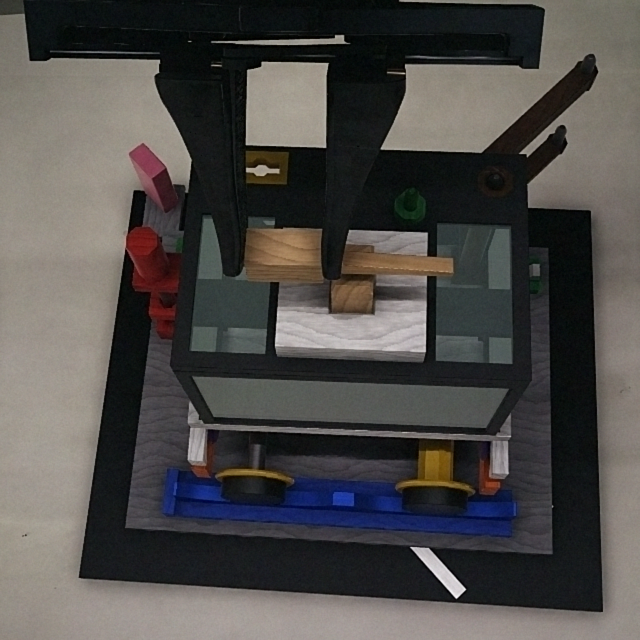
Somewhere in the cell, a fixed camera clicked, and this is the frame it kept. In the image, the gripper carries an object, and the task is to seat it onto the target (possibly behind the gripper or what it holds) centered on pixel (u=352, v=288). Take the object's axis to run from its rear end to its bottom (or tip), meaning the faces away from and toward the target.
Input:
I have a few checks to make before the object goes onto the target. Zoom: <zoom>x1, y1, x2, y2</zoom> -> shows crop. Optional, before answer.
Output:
<zoom>200, 140, 550, 490</zoom>
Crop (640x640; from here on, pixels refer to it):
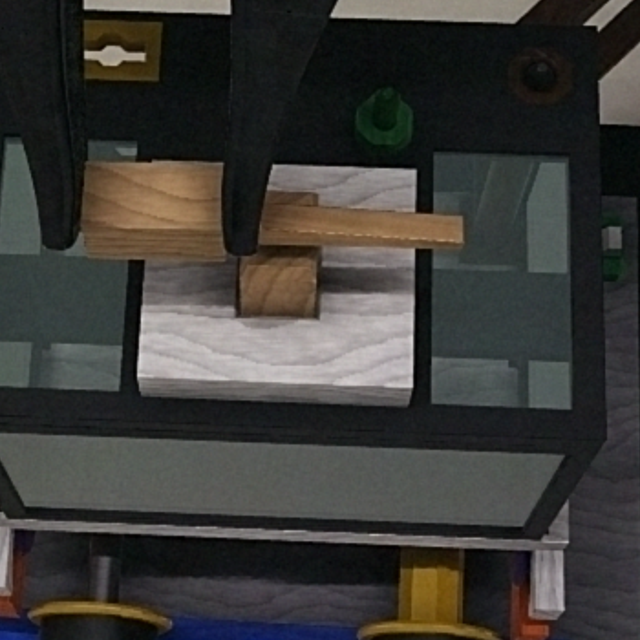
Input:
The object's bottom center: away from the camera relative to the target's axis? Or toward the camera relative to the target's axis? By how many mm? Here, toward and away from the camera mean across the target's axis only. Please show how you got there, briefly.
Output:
Bottom at (275, 231), target at (279, 270)
Gap along the axis ≈ 31.6 mm
Pushed straight on, it lands at (275, 286)
Its miss has a component of 15.6 px toward the camera
Scale that way ≈ 4.22 px/mm
Offset = 15.6 / 4.22 = 3.7 mm
Final answer: toward, 3.7 mm
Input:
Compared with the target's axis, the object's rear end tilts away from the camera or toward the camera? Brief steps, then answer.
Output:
If it were straight, the object would be seen about 23° from end-on
It's seen about 21° from end-on
Its rear end leans 23 - 21 = 2° toward the camera, so its bottom points away from the camera
Final answer: toward
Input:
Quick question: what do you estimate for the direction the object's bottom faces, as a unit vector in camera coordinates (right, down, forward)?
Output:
[0.02, 0.31, 0.95]
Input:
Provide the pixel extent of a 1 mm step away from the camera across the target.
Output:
4.2
